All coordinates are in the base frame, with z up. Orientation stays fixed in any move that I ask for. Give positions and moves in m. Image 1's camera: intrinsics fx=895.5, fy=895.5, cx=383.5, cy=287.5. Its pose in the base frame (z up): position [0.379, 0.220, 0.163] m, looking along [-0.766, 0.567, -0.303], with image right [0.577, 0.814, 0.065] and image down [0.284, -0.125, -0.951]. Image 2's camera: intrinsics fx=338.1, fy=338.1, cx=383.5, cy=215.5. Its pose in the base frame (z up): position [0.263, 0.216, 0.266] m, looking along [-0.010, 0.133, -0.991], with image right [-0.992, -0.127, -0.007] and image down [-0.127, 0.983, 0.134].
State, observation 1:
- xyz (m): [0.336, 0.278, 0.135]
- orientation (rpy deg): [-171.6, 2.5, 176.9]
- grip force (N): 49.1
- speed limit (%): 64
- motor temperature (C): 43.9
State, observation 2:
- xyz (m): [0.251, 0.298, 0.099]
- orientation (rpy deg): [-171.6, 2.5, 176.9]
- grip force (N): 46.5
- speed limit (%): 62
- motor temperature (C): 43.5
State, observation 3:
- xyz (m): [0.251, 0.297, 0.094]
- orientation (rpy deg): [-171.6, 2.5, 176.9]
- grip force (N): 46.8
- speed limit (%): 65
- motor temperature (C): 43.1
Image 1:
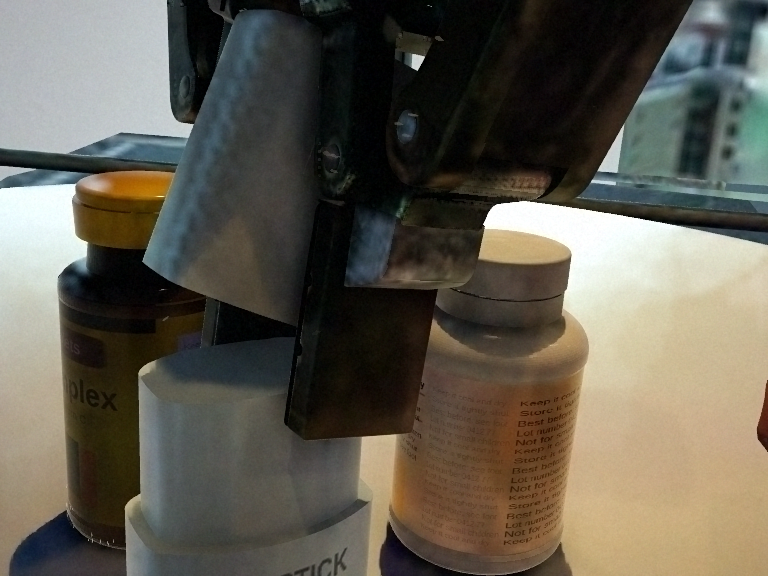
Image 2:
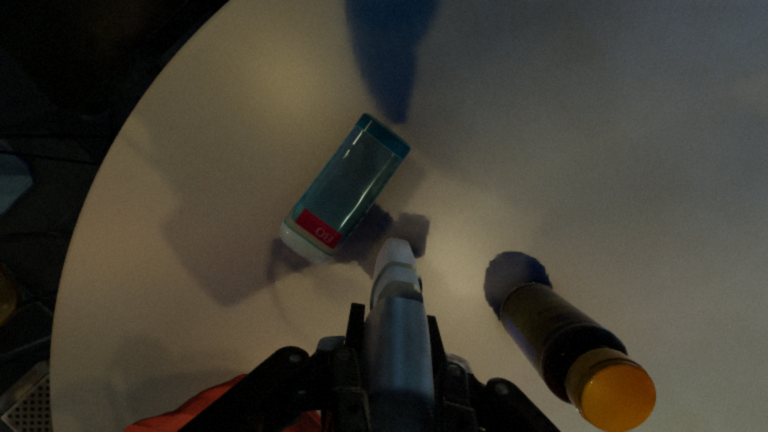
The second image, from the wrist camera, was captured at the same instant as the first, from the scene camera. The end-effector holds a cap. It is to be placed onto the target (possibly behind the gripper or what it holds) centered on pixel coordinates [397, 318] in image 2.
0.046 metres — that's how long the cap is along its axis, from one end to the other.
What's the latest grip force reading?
46.8 N
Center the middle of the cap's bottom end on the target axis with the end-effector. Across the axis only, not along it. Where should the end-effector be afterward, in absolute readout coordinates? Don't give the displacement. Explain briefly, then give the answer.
Now at [0.251, 0.297, 0.094]
Move by [-0.002, -0.002, 0.000]
x: 0.251 - 0.002 = 0.249
y: 0.297 - 0.002 = 0.295
z: 0.094 + 0.000 = 0.094
Answer: [0.249, 0.295, 0.094]
